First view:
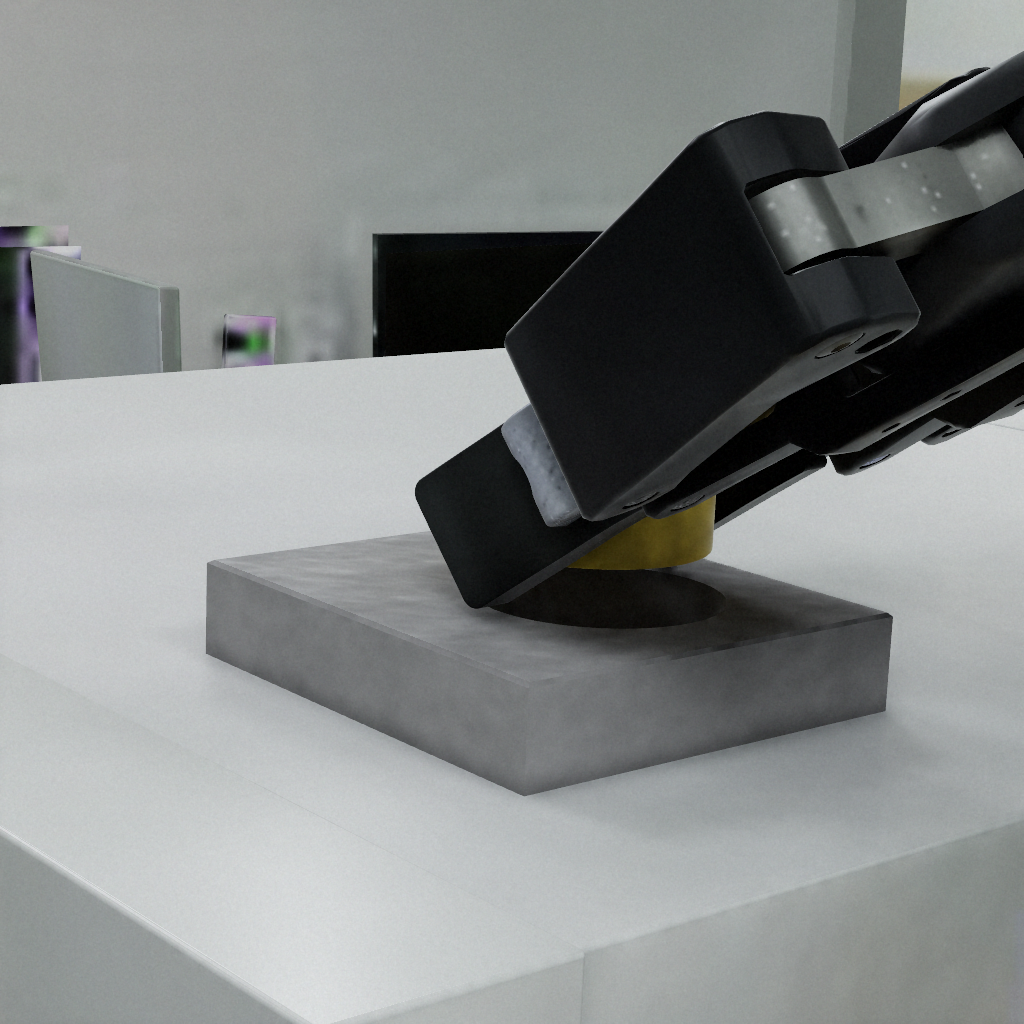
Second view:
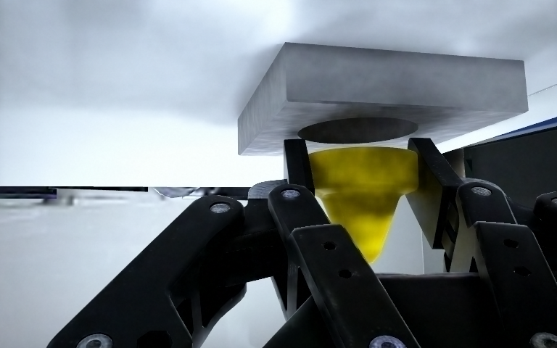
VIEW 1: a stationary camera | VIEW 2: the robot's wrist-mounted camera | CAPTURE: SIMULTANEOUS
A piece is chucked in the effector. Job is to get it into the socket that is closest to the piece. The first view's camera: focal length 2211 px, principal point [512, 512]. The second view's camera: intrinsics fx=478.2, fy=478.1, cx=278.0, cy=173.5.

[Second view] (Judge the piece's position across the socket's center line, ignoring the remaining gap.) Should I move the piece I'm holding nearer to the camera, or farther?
I should move it nearer.
